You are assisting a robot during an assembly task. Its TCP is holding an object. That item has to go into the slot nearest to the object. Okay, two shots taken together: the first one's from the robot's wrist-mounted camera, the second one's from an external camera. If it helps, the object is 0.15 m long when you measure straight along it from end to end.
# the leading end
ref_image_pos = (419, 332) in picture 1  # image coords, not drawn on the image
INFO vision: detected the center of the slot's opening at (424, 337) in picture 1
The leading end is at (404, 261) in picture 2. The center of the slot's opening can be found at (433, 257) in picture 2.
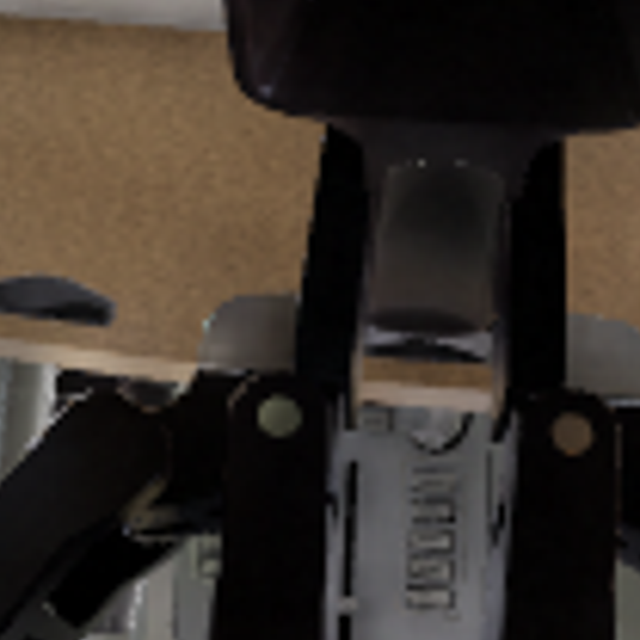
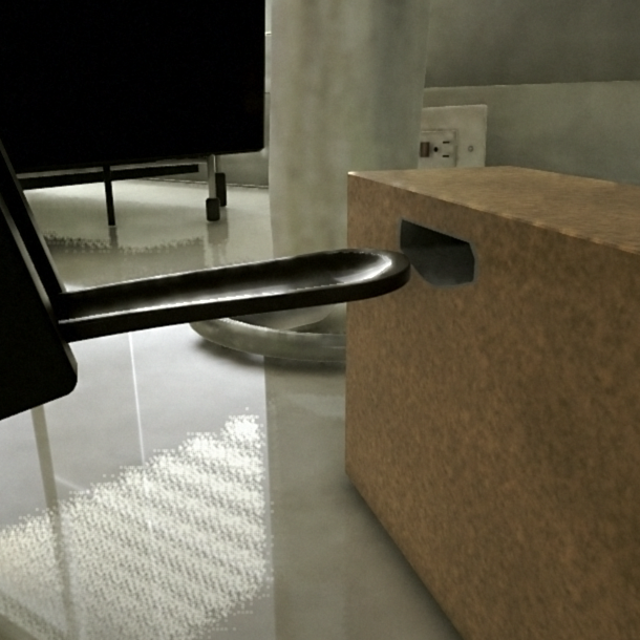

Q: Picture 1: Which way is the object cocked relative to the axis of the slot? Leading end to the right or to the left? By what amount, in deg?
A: 0 deg
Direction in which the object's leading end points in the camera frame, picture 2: [0.95, -0.23, 0.20]
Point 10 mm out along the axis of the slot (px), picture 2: (376, 261)
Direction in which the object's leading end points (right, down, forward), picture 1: [-0.04, 0.50, 0.87]
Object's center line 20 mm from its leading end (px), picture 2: (286, 286)
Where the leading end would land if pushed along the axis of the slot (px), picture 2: (435, 259)
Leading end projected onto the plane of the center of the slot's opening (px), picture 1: (418, 336)

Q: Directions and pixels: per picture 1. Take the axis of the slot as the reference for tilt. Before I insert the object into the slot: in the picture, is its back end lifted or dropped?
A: Lifted
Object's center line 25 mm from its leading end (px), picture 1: (422, 289)
